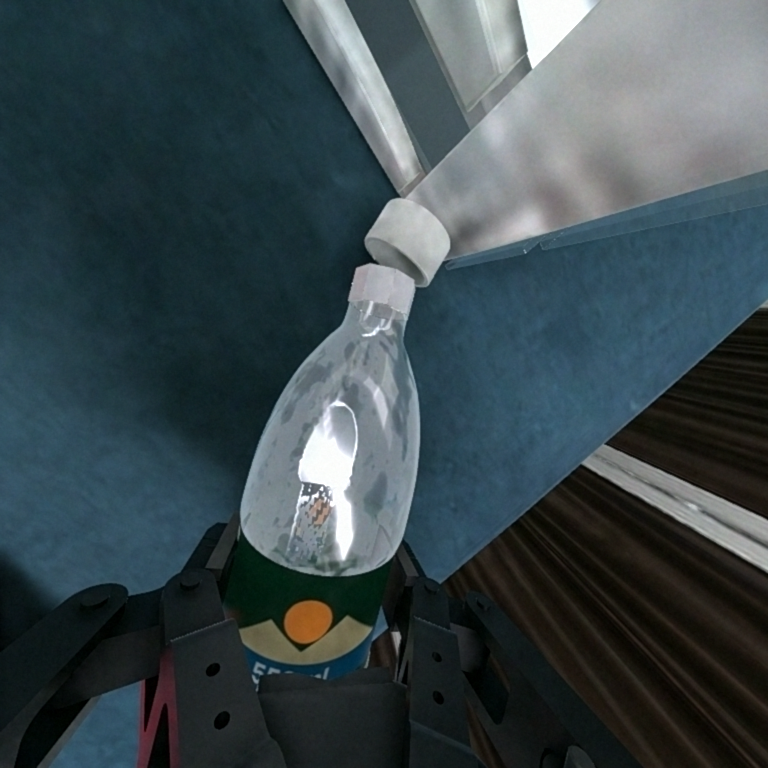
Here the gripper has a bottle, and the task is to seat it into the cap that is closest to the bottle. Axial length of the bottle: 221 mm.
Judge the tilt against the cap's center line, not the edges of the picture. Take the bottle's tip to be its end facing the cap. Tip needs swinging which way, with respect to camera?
Toward the camera.

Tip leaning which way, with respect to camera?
Away from the camera.

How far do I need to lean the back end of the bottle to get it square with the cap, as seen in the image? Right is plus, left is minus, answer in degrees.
-17°

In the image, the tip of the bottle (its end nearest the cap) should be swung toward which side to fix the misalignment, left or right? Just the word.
right
